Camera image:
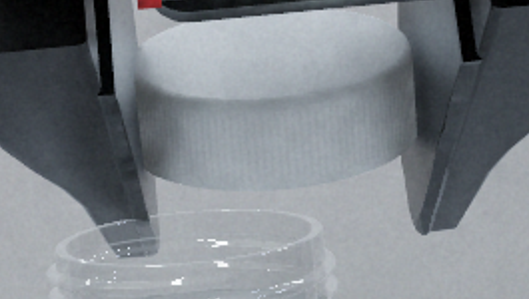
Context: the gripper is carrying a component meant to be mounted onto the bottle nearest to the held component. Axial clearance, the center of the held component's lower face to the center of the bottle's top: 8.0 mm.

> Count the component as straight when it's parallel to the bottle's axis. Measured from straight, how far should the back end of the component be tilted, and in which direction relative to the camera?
11°, away from the camera
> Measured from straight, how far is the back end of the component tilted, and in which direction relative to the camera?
11°, toward the camera
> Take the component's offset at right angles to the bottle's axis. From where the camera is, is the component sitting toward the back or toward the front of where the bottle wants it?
back
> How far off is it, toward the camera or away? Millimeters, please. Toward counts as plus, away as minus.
-22.7 mm
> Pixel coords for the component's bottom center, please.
(274, 137)
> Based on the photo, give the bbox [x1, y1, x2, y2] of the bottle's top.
[52, 208, 324, 266]
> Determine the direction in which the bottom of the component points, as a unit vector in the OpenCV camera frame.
[0.09, 0.91, 0.40]
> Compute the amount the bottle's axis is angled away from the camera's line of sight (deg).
79
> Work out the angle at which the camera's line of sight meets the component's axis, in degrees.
69
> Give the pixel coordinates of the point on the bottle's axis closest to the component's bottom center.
(183, 175)
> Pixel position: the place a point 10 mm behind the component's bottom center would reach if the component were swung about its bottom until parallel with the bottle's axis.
(268, 65)
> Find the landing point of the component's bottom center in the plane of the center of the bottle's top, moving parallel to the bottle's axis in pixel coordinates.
(278, 195)
